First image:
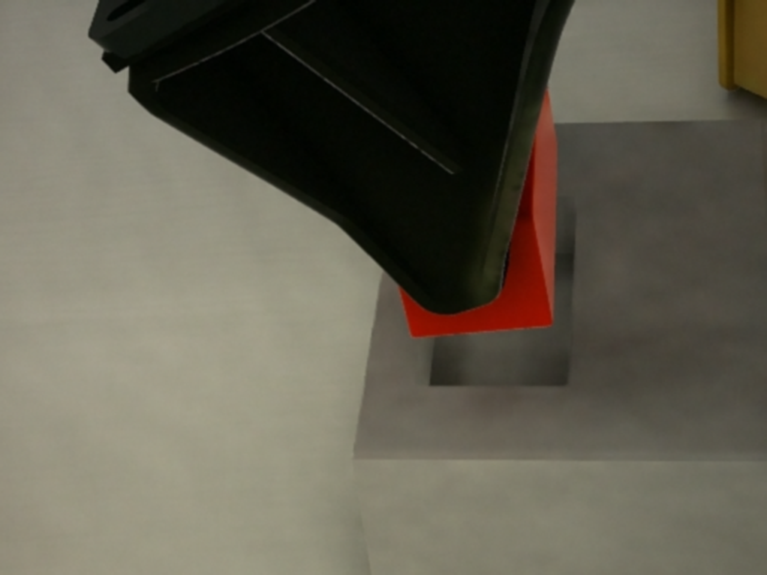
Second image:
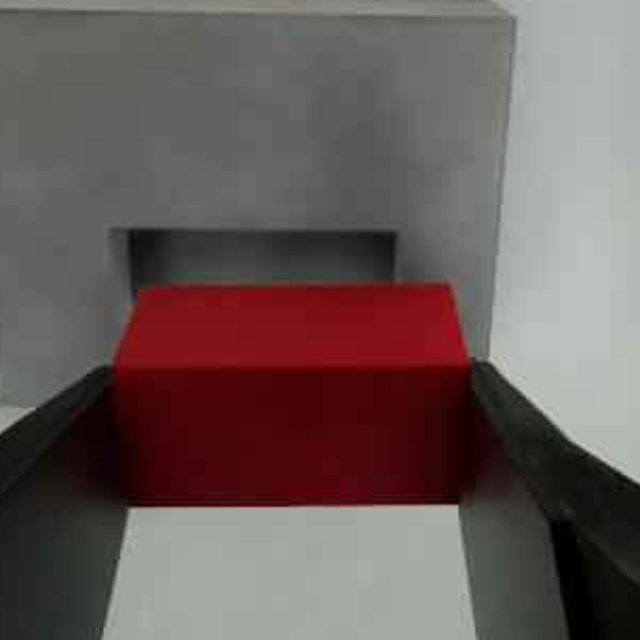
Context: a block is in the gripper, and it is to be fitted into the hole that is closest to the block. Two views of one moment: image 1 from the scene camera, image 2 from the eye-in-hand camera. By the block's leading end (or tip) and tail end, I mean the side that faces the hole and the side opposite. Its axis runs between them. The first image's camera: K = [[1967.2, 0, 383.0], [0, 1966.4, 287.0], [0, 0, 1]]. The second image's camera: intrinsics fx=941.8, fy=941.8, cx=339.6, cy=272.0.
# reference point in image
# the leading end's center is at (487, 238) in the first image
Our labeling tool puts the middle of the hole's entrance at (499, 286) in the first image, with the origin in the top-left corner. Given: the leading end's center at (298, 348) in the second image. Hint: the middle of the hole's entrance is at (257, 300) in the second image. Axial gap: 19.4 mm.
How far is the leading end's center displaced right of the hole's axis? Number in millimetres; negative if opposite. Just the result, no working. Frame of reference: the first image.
-1
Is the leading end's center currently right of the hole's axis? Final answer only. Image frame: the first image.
no
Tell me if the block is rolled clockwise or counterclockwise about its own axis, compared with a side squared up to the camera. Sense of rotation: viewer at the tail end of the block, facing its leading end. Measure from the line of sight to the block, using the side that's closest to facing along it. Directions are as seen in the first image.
clockwise
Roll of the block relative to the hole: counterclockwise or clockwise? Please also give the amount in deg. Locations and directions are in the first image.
counterclockwise, 1°
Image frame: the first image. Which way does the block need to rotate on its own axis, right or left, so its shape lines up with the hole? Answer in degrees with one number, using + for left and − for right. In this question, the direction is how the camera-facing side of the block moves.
1
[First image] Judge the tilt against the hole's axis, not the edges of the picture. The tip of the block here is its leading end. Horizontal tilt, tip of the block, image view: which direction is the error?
Right
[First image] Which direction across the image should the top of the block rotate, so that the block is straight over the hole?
Right
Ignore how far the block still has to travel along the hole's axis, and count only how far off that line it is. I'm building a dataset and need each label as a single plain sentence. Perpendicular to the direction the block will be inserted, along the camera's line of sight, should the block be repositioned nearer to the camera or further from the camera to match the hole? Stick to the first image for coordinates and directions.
It should be repositioned further from the camera.
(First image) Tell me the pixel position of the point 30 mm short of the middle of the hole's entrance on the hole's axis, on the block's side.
(488, 164)
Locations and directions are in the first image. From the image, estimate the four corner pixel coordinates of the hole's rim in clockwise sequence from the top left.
(438, 198), (577, 196), (567, 385), (414, 385)
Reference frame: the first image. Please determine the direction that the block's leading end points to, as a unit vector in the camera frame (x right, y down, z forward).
[0.19, 0.73, 0.65]
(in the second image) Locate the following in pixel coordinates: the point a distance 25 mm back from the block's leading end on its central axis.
(292, 439)
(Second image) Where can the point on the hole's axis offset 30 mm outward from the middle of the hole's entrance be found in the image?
(243, 375)
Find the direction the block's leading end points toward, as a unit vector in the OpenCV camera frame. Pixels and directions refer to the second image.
[-0.01, -0.45, 0.90]
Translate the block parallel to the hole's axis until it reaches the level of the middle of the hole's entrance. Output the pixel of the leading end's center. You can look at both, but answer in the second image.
(301, 302)
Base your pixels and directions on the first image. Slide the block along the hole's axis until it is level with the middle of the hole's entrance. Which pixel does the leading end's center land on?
(495, 316)
